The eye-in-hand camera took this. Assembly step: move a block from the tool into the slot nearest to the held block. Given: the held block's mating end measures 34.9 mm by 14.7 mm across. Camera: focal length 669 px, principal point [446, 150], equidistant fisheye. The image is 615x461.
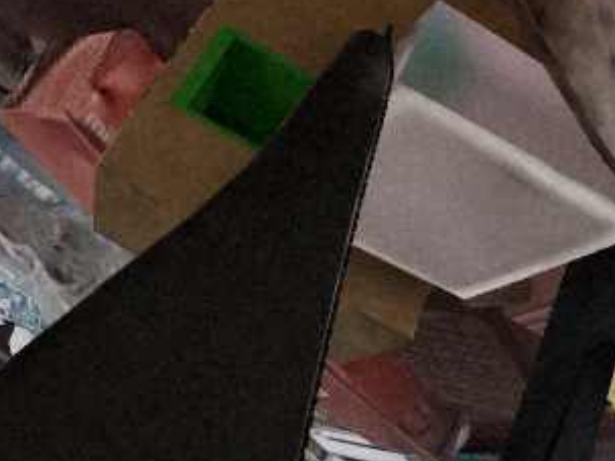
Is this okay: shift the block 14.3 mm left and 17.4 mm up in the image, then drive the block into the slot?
Yes. It's already straight, so go ahead.
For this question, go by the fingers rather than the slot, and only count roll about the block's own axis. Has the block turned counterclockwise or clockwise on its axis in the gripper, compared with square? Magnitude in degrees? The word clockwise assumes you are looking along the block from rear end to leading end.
clockwise, 4.5°
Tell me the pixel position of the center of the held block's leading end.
[387, 223]
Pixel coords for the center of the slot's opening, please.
[303, 125]
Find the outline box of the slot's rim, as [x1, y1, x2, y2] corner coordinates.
[191, 42, 408, 201]
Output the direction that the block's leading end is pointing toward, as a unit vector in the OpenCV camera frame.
[-0.49, 0.36, 0.79]
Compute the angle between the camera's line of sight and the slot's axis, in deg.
31.1°
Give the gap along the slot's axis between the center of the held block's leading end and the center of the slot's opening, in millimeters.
6.1 mm
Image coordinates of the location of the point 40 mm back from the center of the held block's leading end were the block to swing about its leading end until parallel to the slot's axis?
[527, 118]
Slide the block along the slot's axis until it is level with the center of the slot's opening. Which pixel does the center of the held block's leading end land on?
[373, 233]
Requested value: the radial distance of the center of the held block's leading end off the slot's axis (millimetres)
22.5 mm
